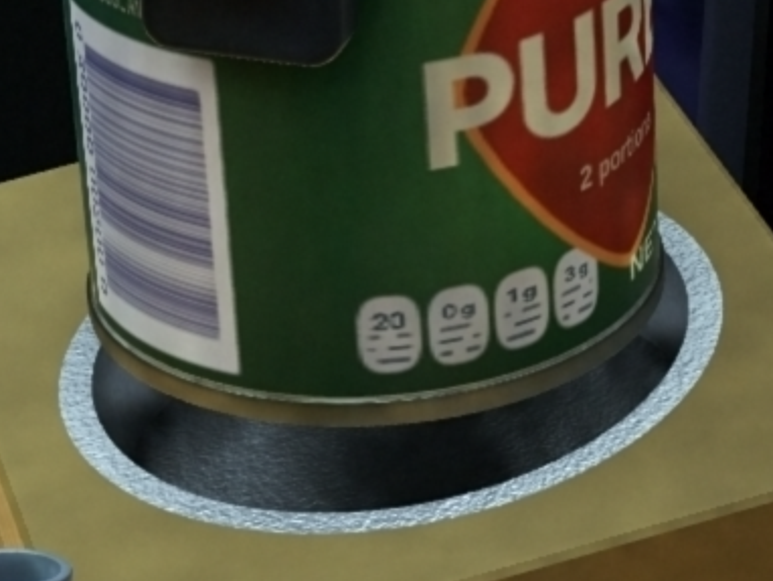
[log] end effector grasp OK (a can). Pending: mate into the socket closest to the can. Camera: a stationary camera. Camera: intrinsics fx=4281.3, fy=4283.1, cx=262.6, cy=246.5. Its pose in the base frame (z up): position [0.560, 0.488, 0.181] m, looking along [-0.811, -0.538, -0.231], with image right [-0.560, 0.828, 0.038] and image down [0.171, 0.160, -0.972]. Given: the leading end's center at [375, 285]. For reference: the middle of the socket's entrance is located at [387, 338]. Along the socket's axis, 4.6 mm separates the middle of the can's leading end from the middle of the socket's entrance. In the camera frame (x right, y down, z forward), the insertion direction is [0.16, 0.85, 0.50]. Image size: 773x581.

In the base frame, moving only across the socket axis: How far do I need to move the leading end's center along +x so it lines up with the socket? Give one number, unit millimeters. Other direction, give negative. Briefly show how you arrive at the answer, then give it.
Move right ≈ 0.3 mm, along [-0.56, 0.80, 0.21]
Move farther from the camera ≈ -4.4 mm, along [-0.75, -0.60, 0.28]
x: 0.3 × -0.56 + -4.4 × -0.75 = 3.1 mm
Final answer: 3.1
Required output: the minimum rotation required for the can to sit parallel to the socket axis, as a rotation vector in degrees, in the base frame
[2, 6, -1]
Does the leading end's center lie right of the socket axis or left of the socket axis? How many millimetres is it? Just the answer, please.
0.3 mm left
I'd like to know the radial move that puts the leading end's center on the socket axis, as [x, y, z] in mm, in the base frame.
[3.1, 2.9, -1.2]
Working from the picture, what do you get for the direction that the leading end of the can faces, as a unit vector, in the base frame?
[-0.26, -0.04, -0.97]
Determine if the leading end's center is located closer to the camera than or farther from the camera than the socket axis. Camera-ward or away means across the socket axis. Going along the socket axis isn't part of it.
Farther
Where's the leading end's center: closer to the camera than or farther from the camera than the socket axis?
Farther
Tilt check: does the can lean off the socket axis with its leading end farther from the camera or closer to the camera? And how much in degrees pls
3° closer
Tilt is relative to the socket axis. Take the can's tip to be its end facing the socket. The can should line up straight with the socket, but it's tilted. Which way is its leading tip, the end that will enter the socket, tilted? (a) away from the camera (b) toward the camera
b
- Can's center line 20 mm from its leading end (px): [365, 128]
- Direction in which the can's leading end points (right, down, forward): [0.07, 0.89, 0.46]
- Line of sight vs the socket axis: 58°
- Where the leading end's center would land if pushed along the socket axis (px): [381, 319]
